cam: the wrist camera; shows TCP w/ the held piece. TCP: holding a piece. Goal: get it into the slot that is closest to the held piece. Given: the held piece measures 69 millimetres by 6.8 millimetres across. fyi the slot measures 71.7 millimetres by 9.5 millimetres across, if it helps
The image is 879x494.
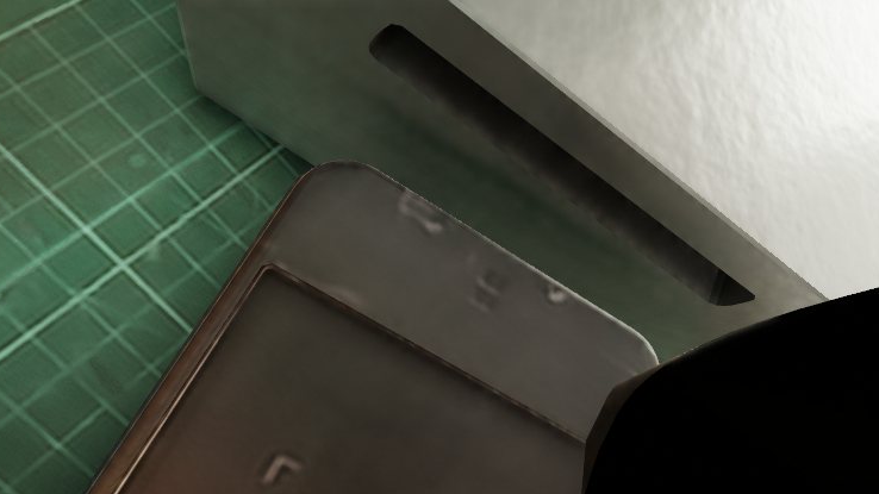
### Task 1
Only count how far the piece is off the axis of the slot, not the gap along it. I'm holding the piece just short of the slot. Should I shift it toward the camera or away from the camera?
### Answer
I should shift it toward the camera.

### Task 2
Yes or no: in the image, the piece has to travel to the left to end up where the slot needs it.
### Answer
No

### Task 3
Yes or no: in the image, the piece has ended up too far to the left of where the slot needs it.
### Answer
Yes

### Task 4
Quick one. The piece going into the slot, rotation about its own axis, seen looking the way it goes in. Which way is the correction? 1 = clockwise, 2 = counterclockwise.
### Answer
1

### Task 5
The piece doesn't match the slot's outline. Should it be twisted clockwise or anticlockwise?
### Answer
clockwise

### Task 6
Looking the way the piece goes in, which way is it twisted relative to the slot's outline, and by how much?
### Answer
Counterclockwise, 5°
